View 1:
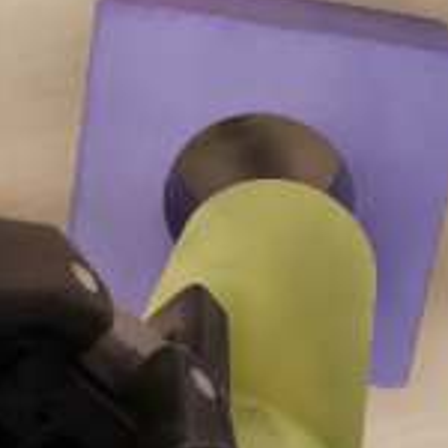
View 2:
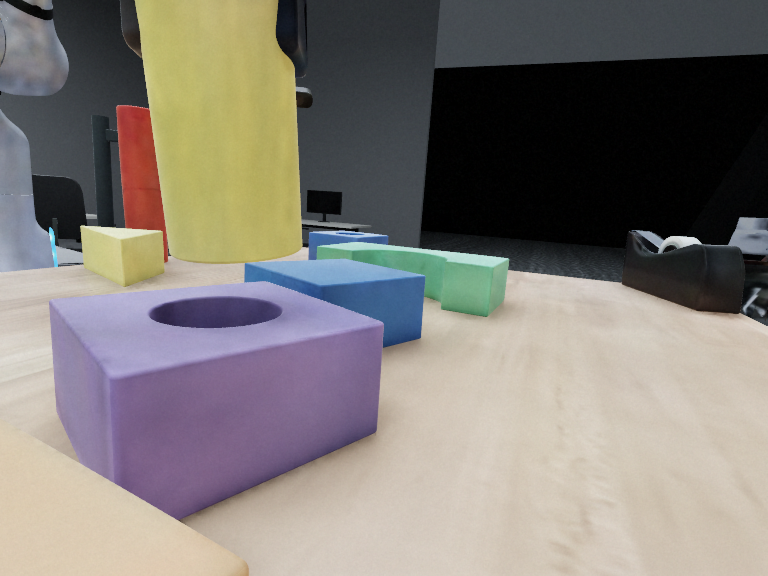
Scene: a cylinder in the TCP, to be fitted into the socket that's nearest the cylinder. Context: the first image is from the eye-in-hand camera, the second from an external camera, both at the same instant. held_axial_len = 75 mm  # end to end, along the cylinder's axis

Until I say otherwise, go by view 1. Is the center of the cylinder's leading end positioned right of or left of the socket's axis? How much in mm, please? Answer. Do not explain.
Right, 3.1 mm
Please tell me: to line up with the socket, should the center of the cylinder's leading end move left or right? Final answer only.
Left
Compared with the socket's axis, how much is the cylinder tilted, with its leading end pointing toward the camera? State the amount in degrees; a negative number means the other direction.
1
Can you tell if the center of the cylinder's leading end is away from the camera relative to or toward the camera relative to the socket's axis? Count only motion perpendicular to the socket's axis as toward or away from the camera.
Away
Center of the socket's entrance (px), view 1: (259, 204)
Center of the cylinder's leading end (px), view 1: (275, 271)
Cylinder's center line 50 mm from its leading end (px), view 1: (237, 417)
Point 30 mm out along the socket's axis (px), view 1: (258, 265)
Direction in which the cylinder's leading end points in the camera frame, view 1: [0.13, -0.28, 0.95]
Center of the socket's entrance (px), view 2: (219, 310)
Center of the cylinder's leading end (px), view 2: (239, 249)
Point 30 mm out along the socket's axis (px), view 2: (218, 214)
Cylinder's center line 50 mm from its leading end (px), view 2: (223, 69)
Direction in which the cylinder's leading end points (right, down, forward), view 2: [-0.01, 0.96, 0.29]
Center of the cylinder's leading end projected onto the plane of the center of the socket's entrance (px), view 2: (238, 312)
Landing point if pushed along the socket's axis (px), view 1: (274, 231)
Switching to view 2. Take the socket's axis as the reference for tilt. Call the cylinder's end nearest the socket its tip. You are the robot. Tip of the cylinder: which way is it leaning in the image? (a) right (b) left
a
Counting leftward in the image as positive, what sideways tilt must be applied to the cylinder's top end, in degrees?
-5°
